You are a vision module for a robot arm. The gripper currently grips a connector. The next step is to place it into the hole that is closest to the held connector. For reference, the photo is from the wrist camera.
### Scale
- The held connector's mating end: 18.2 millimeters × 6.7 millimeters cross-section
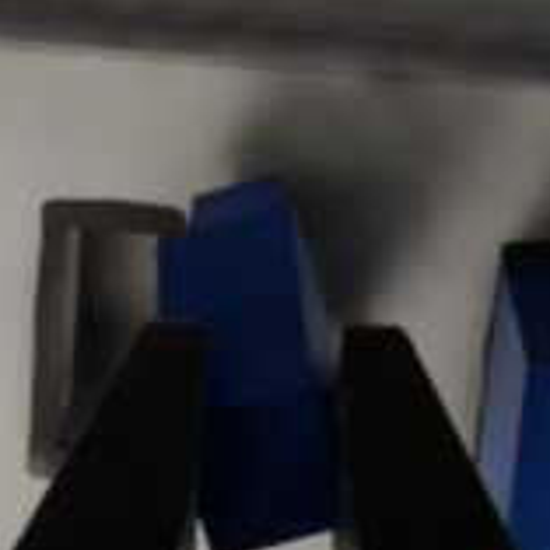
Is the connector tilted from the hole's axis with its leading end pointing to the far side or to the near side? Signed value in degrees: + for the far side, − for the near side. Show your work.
If it were straight, the connector would be seen about 28° from end-on
It's seen about 25° from end-on
Its back end leans 28 - 25 = 3° to the near side, so its leading end points to the far side
Final answer: 3
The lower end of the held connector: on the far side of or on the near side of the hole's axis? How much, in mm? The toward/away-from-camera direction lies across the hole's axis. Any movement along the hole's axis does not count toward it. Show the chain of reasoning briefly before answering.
Leading end at (269, 292), hole at (106, 343)
Gap along the axis ≈ 3.2 mm
Pushed straight in, it lands at (270, 273)
Its miss has a component of 93.3 px to the near side
Scale that way ≈ 11.57 px/mm
Offset = 93.3 / 11.57 = 8.1 mm
Final answer: 8.1 mm to the near side
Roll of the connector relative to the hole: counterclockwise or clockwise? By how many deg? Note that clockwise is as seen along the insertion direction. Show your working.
Across its leading end, its midline runs from (227, 304) to (310, 280)
Matched to the hole, that would run from (225, 289) to (312, 295)
So it's rolled about 21° counterclockwise
Final answer: 21 degrees counterclockwise
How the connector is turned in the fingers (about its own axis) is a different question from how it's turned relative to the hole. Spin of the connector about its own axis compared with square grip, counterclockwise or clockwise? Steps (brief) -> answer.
Across its leading end, its midline runs from (227, 304) to (310, 280)
Square in the fingers, that would run from (225, 290) to (312, 294)
So it's rolled about 19° counterclockwise
Final answer: Counterclockwise
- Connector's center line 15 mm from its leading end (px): (265, 389)
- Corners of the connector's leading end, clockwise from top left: (192, 196), (276, 172), (344, 386), (261, 409)
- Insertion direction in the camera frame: [0.01, -0.22, 0.98]
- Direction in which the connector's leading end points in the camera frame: [0.00, -0.17, 0.99]
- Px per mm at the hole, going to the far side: 11.4
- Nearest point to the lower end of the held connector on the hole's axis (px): (101, 364)
